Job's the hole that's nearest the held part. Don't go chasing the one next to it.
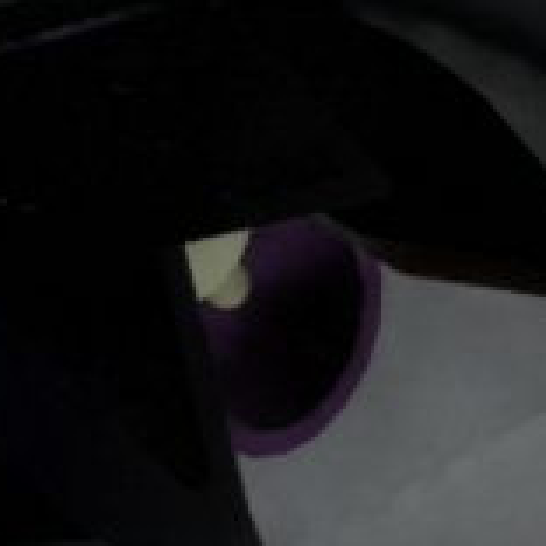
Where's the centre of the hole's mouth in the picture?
(279, 320)

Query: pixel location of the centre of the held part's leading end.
(238, 296)

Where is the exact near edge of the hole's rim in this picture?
(352, 354)

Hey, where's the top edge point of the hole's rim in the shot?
(320, 215)

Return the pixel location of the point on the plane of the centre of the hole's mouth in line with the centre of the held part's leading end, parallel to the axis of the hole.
(251, 302)

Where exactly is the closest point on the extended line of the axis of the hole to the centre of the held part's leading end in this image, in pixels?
(266, 314)

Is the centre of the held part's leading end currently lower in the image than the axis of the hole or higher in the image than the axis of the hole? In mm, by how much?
higher, 0.3 mm

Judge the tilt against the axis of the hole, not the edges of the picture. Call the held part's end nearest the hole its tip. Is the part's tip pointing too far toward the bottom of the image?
Yes

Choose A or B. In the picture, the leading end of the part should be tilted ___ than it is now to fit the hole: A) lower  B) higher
B

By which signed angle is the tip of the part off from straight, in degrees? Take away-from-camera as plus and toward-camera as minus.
+5°

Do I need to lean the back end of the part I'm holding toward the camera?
No.
